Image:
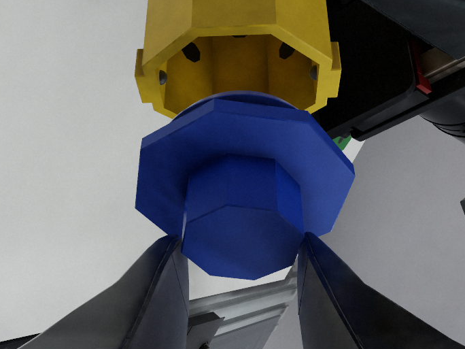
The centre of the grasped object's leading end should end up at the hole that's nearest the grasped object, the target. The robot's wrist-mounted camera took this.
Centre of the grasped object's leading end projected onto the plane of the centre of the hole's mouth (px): [240, 85]
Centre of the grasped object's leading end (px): [241, 146]
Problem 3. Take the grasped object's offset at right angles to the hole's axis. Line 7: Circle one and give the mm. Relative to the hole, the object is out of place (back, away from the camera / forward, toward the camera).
Forward, toward the camera, 0.7 mm
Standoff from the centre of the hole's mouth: 17.6 mm
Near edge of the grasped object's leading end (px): [241, 87]
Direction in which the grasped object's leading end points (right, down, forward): [0.03, -0.67, 0.74]
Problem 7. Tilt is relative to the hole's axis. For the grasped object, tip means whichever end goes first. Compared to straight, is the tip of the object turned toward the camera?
No
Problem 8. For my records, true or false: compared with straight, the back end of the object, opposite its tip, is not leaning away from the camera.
True
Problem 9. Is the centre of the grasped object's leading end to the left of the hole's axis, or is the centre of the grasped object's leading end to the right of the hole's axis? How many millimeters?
Right, 0.8 mm
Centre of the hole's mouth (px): [237, 87]
